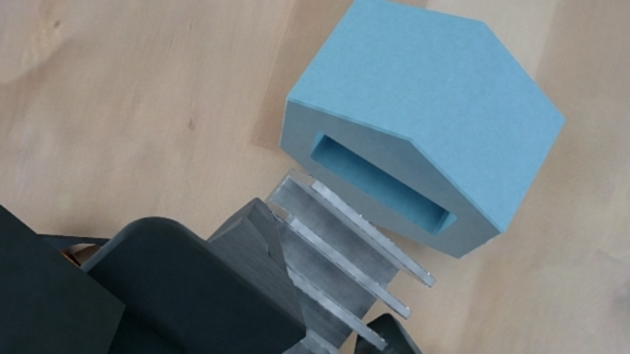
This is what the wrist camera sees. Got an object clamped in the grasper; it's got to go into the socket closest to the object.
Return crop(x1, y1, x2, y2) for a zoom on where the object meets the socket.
crop(240, 10, 580, 350)
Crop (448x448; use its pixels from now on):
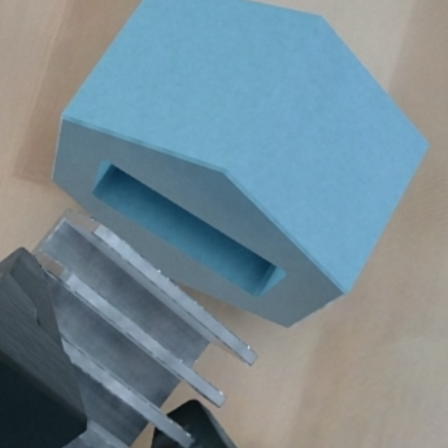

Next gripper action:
Swing the object's tail end 5.8° to the right and 11.3° nearer to the camera, pivoting on its leading end. Twist it 26.4° anticlockwise, as seen from its tail end. Shift the object 0.0016 m to the left and 0.0125 m further from the camera. Then slide it straight in.

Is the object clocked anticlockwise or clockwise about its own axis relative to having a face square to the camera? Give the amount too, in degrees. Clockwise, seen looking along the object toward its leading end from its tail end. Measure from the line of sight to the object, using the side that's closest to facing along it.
Clockwise, 26.5°

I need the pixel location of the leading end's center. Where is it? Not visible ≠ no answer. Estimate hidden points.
(162, 280)

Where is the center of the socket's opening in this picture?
(183, 231)

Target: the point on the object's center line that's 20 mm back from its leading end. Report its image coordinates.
(97, 364)

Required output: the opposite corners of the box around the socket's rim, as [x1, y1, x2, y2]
[91, 157, 288, 298]

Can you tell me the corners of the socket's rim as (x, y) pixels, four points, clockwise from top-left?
(102, 157), (288, 273), (257, 298), (91, 194)

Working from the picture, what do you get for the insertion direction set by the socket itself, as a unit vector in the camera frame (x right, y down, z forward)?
[0.53, -0.80, 0.30]

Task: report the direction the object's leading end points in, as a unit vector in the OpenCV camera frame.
[0.62, -0.78, 0.10]

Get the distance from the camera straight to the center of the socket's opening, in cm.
19.7 cm

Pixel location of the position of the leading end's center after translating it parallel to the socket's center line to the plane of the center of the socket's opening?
(201, 217)

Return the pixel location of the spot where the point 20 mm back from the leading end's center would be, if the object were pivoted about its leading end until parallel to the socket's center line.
(107, 369)

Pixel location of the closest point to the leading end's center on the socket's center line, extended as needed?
(146, 291)
